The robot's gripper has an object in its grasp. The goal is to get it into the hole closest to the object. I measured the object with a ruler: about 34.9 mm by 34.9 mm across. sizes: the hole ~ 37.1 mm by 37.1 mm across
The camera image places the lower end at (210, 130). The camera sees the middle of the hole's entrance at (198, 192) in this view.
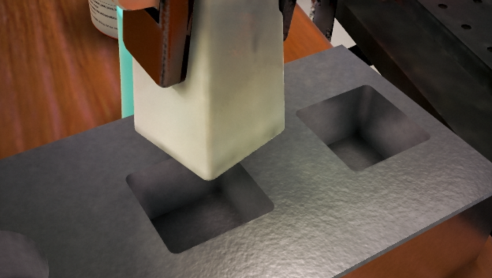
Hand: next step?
Turn the object 15° clockwise, as seen from its top. Move the object 4 mm to the left and 10 mm toward the viewer. Then slide it straight in.
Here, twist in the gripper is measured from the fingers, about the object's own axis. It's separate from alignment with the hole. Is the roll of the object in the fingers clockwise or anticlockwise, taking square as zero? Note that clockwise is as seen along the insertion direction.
anticlockwise
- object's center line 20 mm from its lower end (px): (208, 77)
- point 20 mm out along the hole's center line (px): (197, 147)
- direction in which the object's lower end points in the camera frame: [-0.02, 0.76, 0.65]
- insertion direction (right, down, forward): [-0.04, 0.73, 0.68]
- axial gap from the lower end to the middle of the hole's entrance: 18 mm
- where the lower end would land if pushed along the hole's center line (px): (210, 170)
